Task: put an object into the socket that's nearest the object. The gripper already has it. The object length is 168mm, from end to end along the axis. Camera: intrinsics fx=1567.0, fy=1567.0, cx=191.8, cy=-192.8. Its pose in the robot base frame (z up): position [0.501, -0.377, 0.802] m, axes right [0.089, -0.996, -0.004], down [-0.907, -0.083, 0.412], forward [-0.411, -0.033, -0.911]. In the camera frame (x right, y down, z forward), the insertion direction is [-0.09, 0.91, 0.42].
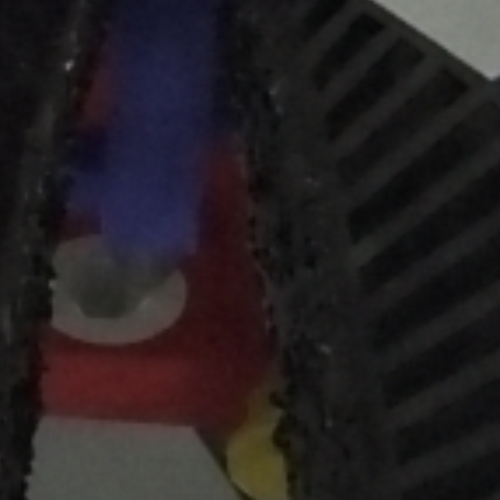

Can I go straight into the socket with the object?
No. Swing the object's rear end 14° away from the camera, pivoting on its leading end. Shift the object 0.0033 m left and 0.0077 m away from the camera. Then guide it straight in.

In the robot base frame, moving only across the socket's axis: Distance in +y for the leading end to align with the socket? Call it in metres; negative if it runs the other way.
0.0031

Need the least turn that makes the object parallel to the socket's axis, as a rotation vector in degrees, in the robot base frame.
[0, 14, -1]

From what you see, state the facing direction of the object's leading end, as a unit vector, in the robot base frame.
[-0.97, -0.02, -0.25]

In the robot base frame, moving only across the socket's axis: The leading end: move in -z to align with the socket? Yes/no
Yes

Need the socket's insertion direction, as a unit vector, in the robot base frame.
[-1.00, 0.00, 0.00]
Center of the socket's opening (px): (108, 289)
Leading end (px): (145, 270)
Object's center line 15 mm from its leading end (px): (153, 162)
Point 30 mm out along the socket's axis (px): (131, 22)
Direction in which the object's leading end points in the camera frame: [-0.06, 0.78, 0.62]
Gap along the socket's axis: 0.0094 m
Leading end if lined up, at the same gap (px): (114, 210)
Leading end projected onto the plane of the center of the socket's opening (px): (137, 351)
